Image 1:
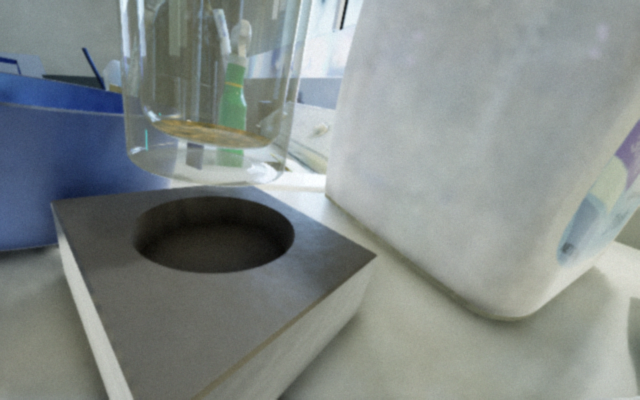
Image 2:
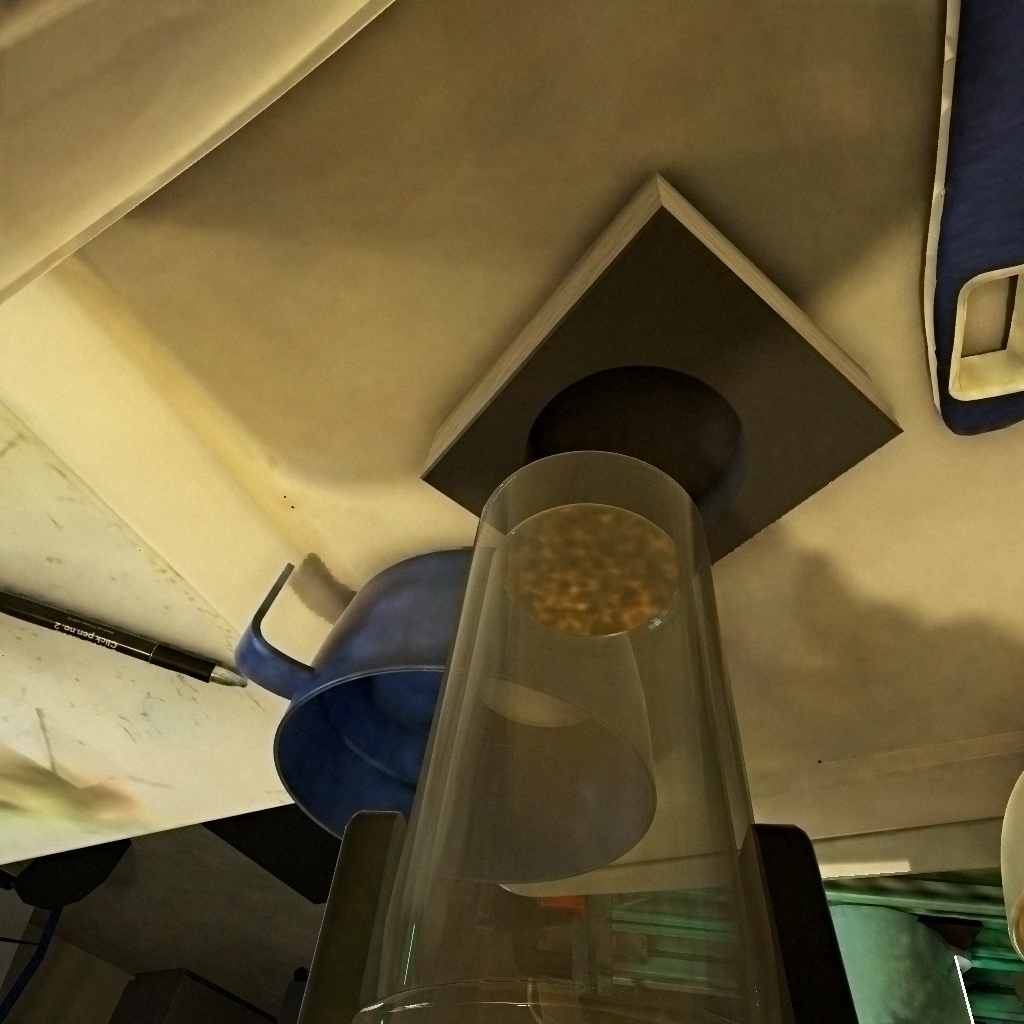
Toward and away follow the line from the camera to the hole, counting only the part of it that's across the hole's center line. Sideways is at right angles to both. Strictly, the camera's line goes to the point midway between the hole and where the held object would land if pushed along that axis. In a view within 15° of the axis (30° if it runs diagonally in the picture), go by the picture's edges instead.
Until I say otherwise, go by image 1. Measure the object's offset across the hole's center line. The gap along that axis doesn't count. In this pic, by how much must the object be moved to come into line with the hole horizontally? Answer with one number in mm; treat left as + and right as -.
-4 mm
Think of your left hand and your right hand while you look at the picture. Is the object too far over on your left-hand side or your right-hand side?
It's too far over on the left-hand side.
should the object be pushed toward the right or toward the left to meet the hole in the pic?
toward the right
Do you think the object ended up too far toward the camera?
No
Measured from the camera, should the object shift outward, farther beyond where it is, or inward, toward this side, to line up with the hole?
Inward
